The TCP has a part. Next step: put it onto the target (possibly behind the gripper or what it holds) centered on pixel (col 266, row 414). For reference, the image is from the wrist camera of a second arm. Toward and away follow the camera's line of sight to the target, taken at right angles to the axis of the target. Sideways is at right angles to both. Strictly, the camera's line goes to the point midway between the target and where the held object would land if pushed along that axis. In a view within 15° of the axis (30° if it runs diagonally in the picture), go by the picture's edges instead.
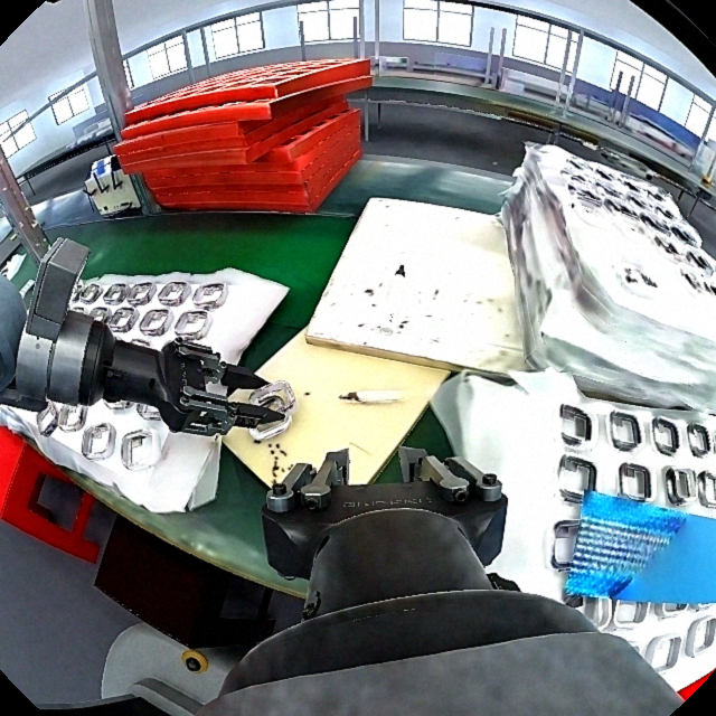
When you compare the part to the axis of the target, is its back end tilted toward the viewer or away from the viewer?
Away

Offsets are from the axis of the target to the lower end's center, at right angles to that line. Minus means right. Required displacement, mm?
13.0 mm

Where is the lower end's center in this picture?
(274, 405)

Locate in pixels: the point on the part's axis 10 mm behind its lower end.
(271, 399)

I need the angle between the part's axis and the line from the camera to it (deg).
38°

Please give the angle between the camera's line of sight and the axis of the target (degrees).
30°

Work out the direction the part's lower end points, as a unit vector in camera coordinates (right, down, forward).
[0.09, 0.66, 0.75]

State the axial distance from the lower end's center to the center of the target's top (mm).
10.0 mm

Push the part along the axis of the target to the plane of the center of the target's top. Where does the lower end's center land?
(276, 409)

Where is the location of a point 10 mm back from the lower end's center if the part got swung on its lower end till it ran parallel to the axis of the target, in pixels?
(272, 400)
